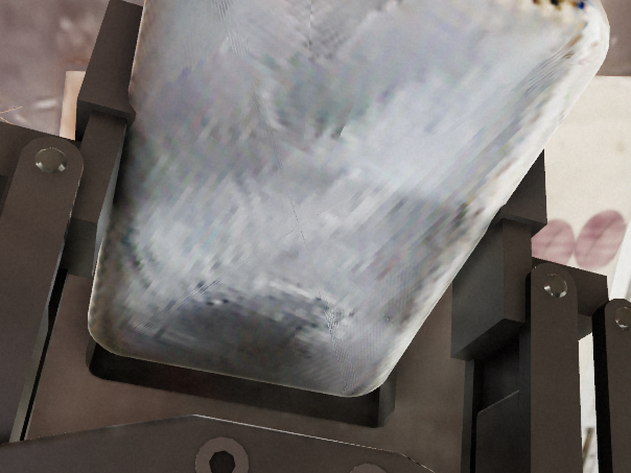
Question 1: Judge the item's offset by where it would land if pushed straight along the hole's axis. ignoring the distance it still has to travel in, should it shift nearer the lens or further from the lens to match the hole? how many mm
further from the lens, 2 mm

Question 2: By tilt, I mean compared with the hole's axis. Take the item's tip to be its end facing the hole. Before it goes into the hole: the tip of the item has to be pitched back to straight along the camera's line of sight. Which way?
Away from the lens

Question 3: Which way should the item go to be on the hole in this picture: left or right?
right
